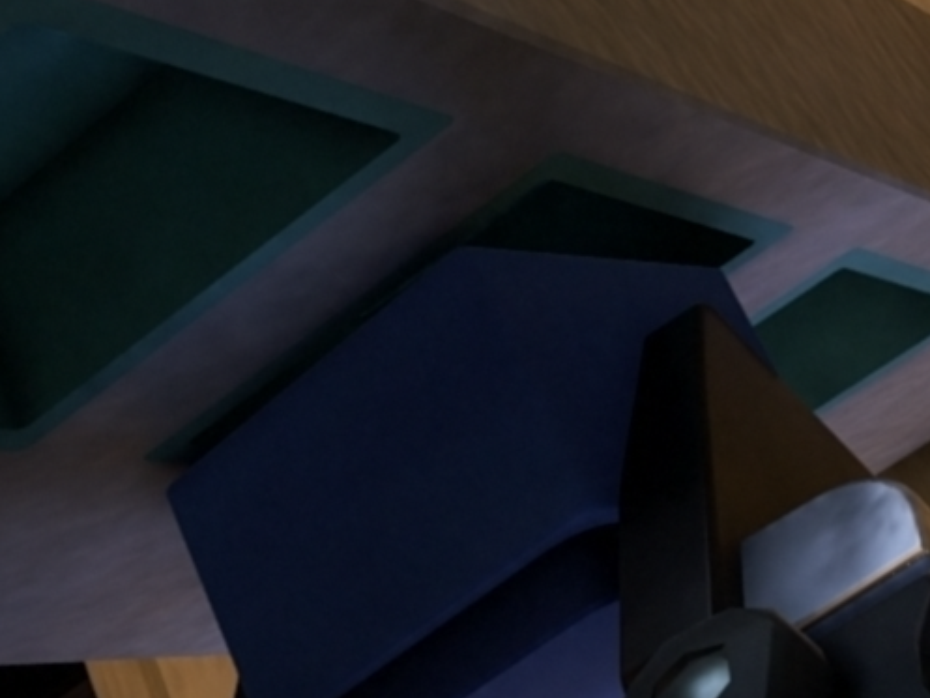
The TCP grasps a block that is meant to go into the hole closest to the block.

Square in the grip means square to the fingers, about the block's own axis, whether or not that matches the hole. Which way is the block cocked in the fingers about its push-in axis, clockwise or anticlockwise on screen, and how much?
anticlockwise, 9°
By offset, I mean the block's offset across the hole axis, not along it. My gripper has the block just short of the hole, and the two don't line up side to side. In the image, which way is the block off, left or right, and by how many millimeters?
Left, 4 mm
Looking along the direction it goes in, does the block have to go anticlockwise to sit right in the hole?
No
